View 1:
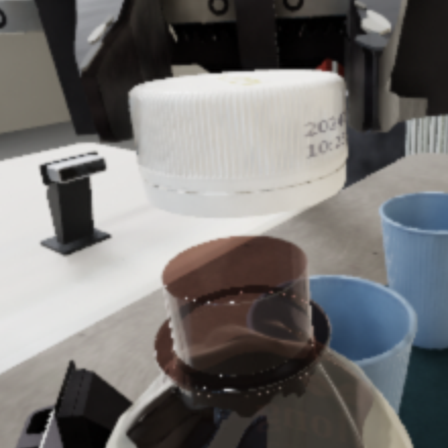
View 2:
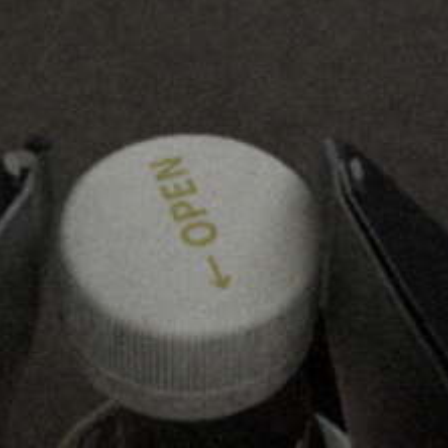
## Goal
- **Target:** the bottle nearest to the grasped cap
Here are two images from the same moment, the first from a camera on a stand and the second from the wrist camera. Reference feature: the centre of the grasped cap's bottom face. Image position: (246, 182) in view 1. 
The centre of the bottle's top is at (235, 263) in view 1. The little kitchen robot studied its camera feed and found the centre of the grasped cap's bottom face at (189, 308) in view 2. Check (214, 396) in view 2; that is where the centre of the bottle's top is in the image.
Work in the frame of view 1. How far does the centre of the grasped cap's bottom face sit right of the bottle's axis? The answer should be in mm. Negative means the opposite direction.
3
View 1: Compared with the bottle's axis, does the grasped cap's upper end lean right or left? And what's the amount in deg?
0°
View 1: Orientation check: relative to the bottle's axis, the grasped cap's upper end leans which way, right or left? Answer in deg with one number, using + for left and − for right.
0
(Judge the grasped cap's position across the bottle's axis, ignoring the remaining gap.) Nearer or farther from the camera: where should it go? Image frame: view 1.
farther
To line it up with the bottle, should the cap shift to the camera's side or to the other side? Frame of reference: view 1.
the other side
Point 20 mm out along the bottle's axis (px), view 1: (222, 146)
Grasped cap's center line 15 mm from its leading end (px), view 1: (237, 80)
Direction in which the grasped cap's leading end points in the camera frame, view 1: [0.05, 0.93, 0.37]
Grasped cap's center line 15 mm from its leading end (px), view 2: (189, 222)
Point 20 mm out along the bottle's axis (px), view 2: (218, 294)
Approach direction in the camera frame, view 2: [-0.03, 0.80, 0.60]
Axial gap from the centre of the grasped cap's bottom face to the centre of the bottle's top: 15 mm
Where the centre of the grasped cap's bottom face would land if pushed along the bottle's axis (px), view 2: (188, 381)
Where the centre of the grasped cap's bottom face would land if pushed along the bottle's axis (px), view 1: (254, 268)
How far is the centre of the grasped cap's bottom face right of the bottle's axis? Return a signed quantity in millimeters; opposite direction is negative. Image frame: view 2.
-3
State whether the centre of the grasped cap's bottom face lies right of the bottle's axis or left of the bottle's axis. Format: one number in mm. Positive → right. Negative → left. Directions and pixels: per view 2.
-3
